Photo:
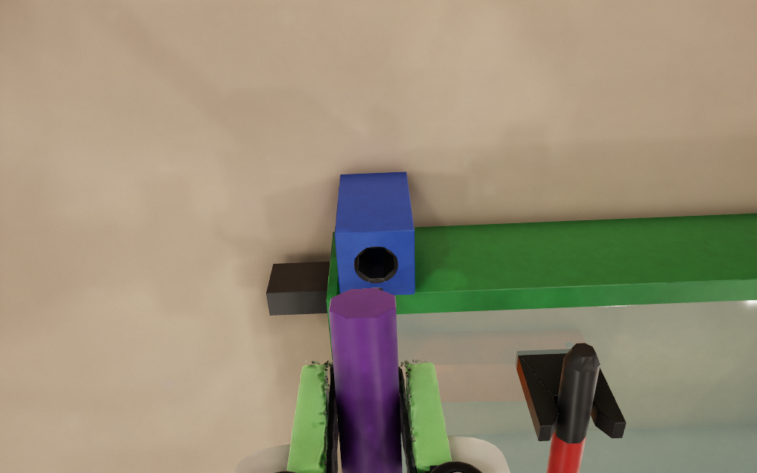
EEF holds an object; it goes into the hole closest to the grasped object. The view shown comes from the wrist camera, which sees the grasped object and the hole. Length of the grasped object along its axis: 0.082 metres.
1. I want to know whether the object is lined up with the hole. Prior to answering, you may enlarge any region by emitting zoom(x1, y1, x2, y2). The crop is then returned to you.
zoom(260, 200, 420, 360)
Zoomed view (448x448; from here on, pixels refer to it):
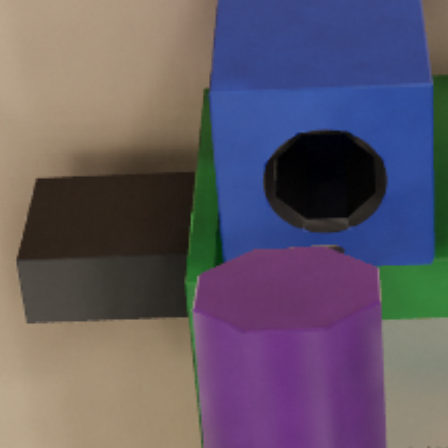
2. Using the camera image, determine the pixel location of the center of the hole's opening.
(325, 182)
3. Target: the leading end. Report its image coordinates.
(314, 266)
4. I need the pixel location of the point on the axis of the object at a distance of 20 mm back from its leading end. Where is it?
(313, 340)
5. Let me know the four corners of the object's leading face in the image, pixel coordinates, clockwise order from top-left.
(286, 243), (340, 240), (343, 289), (289, 291)
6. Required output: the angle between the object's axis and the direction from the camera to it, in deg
25.8
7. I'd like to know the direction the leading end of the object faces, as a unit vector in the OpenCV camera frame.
[0.00, -0.34, 0.94]
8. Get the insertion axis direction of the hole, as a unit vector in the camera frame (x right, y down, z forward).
[-0.02, -0.51, 0.86]
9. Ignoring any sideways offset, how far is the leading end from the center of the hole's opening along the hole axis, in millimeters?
4.5 mm
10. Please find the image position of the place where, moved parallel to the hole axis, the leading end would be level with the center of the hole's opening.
(314, 246)
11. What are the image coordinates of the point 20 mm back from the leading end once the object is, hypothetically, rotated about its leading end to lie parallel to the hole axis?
(316, 366)
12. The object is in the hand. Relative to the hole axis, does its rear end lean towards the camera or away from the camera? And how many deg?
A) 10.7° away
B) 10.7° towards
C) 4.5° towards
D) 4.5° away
B
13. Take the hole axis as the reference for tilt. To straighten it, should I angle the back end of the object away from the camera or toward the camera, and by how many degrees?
Away from the camera, 10.7 degrees
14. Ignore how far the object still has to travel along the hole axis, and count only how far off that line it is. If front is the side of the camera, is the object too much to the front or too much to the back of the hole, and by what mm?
Too much to the back, 10.0 mm.
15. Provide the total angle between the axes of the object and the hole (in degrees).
10.7
